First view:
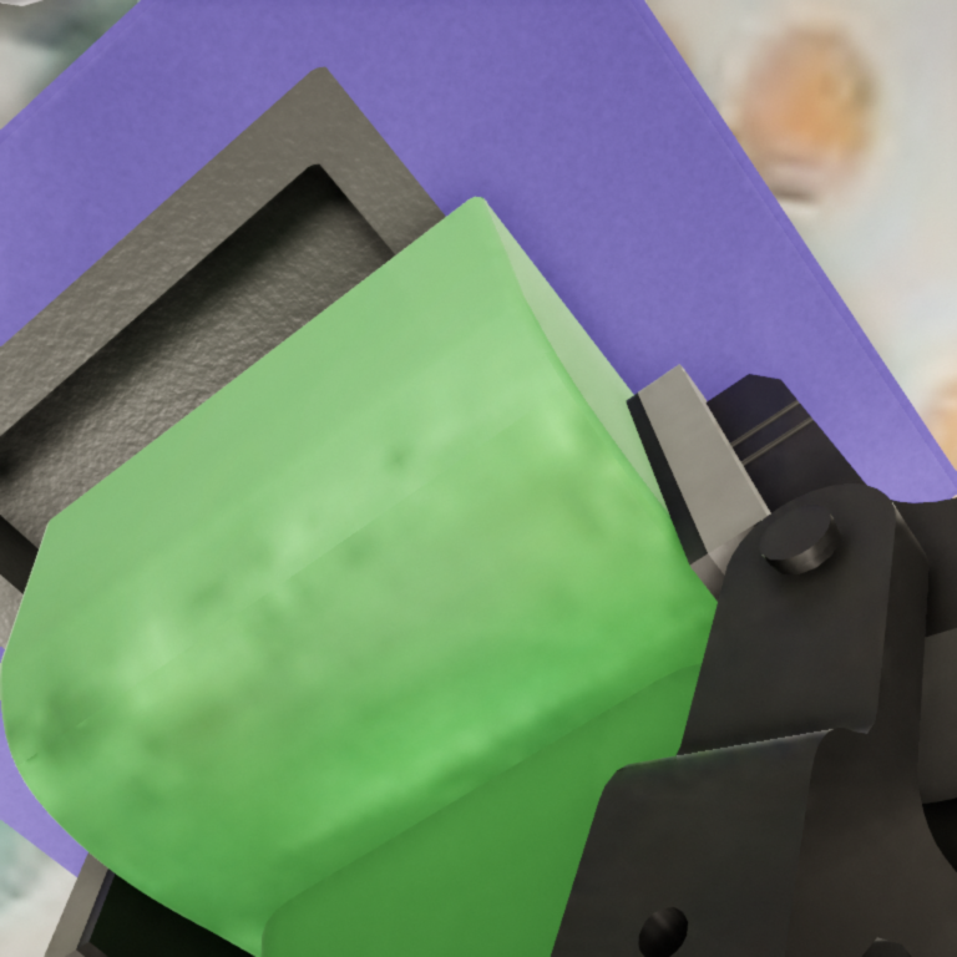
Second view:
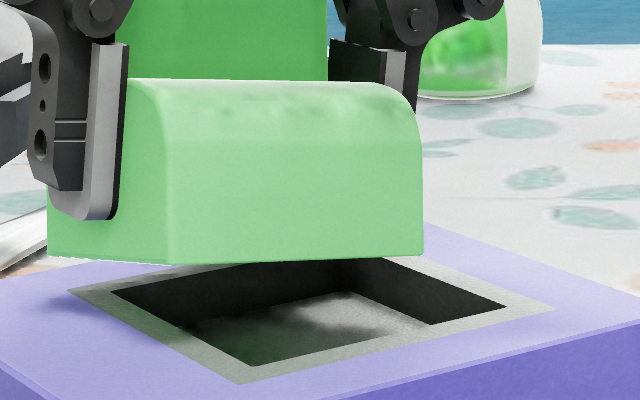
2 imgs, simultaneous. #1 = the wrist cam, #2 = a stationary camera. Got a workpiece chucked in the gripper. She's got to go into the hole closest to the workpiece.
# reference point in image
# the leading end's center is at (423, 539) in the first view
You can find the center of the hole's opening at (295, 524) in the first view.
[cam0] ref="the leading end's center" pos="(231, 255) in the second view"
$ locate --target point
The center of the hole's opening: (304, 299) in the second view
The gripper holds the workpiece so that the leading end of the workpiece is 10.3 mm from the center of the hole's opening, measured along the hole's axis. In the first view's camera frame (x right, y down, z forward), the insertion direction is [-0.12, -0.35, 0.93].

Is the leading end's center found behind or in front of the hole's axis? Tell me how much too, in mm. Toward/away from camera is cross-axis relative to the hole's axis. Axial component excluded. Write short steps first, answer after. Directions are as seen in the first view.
The first view: leading end at (423, 539), hole at (295, 524)
The second view: leading end at (231, 255), hole at (304, 299)
Let g be the gap along the axis, d the offset away from the first view's camera, and s the offset to the right in the first view
s ≈ 15.7 mm
In the first view it looks 0.6 mm out along the axis: 0.39 g + 0.91 d - 0.13 s = 0.6
In the second view it looks 10.0 mm out along the axis: 0.95 g + 0.3 d + 0.04 s = 10.0
Solving: g = 10.3 mm, d = -1.5 mm
Answer: in front, 1.5 mm
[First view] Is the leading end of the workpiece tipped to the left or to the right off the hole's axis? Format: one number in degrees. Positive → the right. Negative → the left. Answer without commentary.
-1
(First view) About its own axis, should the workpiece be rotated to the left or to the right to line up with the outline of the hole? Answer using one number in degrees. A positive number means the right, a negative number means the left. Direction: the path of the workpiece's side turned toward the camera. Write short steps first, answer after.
Across its leading end, its midline runs from (234, 667) to (635, 395)
Matched to the hole, that would run from (236, 669) to (633, 393)
So it's rolled about 1° to the right
Answer: -1
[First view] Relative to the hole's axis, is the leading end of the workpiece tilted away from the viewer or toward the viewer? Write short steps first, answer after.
Leading end at (423, 539)
50 mm back along its center line: (476, 904)
If it were straight, that would be at (472, 796)
The difference has a component of 119.9 px away from the viewer
At about 10.15 px/mm, that's 119.9 / 10.15 = 11.8 mm
Its back end leans asin(11.8 / 50) = 14° that way, so its leading end points toward the viewer
Answer: toward
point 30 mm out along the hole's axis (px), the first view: (285, 636)
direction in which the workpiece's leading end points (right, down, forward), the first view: [-0.13, -0.56, 0.82]
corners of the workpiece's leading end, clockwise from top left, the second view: (45, 256), (281, 247), (425, 255), (168, 265)
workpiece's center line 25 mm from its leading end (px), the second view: (229, 142)
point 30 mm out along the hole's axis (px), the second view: (299, 167)
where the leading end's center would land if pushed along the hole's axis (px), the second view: (232, 300)
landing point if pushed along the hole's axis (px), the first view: (417, 508)
